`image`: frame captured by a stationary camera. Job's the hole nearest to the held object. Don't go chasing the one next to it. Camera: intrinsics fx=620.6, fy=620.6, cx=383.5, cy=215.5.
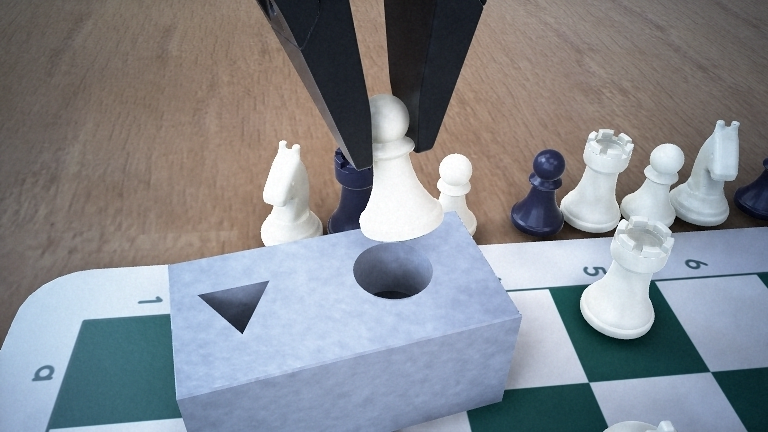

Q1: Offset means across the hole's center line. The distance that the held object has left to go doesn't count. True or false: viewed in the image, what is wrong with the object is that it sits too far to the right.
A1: True
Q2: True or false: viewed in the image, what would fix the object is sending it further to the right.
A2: False
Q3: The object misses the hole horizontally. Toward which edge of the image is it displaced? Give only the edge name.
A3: right
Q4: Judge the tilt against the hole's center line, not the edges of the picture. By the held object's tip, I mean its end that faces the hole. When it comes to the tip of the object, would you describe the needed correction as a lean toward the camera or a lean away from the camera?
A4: Away
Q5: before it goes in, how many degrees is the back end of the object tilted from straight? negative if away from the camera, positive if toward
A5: -15.3°
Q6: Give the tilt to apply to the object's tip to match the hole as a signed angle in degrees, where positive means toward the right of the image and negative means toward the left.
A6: -11.8°
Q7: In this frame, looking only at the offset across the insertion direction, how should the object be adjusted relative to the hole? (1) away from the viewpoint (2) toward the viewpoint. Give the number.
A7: 1
